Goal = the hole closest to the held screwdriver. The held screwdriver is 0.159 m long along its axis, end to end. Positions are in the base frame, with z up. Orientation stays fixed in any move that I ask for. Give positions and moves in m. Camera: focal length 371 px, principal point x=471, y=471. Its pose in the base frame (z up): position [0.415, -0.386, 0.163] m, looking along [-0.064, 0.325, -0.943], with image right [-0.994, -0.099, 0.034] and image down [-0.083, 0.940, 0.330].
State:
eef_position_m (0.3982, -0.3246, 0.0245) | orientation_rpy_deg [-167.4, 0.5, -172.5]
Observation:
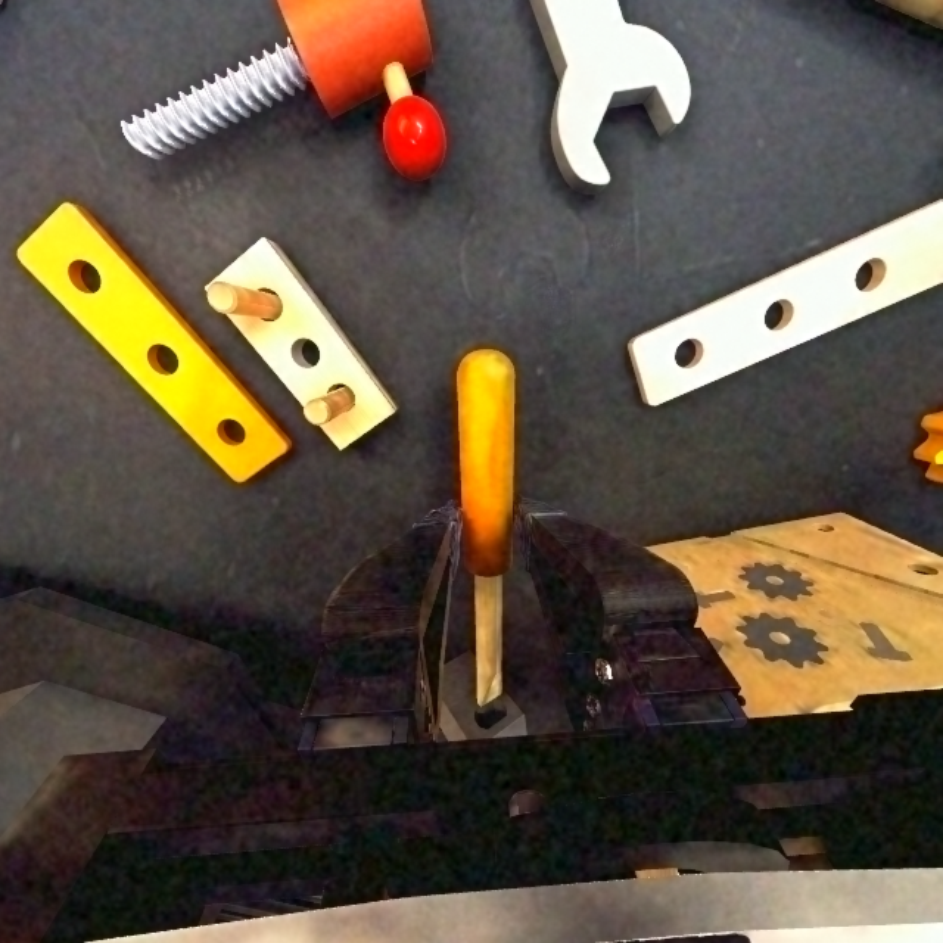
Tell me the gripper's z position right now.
0.0245 m
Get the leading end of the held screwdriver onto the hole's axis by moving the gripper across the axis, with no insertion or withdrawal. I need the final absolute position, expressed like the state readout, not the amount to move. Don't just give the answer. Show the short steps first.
Now at (0.3982, -0.3246, 0.0245)
Move by (0.0002, 0.0000, 0.0068)
x: 0.3982 + 0.0002 = 0.3984
y: -0.3246 + 0.0000 = -0.3246
z: 0.0245 + 0.0068 = 0.0313
Answer: (0.3984, -0.3246, 0.0313)
